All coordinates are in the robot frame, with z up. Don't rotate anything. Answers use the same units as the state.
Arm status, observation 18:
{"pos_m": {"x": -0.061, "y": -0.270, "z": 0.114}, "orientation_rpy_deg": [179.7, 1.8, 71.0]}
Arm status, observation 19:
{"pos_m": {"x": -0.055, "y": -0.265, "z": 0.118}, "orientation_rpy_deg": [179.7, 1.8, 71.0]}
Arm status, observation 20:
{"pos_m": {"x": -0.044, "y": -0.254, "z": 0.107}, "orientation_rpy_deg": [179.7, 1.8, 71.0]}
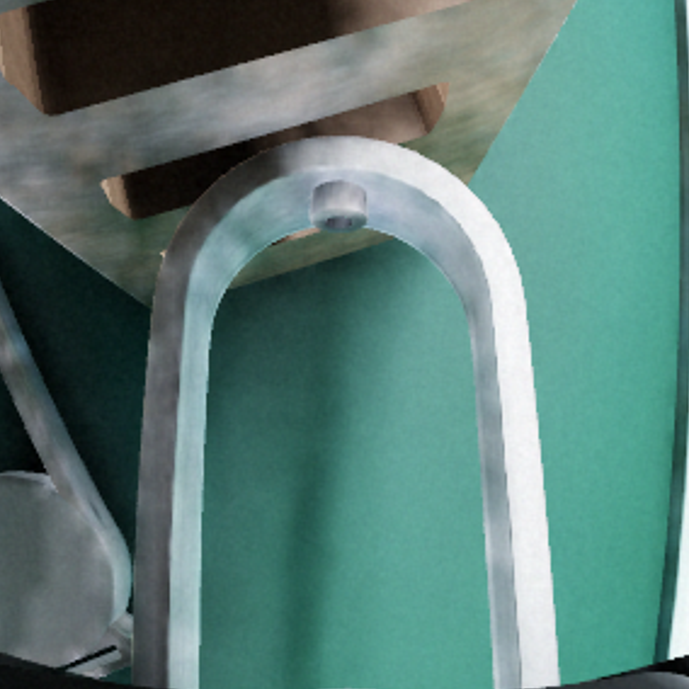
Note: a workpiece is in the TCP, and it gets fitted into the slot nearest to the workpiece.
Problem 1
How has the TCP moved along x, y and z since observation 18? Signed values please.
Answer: {"x": 0.017, "y": 0.016, "z": -0.007}
